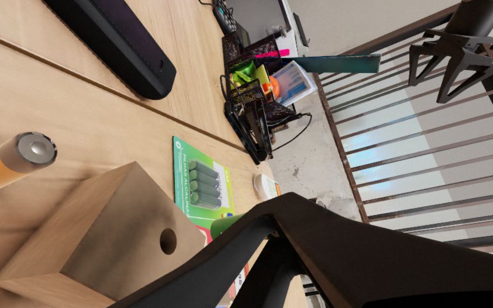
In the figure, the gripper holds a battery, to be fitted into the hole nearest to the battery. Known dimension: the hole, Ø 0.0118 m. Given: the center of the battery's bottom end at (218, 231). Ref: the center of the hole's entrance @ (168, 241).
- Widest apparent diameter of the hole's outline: 27 px
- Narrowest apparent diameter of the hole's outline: 17 px
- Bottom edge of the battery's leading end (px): (220, 244)
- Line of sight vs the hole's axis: 50 degrees
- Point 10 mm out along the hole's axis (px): (186, 237)
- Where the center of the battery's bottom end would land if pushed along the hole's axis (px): (168, 240)
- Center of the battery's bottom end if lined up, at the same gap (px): (218, 232)
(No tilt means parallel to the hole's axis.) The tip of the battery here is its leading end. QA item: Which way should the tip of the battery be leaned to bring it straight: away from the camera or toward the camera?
The tip should be leaned 18° toward the camera.
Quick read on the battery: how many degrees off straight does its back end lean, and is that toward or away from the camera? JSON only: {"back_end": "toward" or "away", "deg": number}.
{"back_end": "toward", "deg": 18}
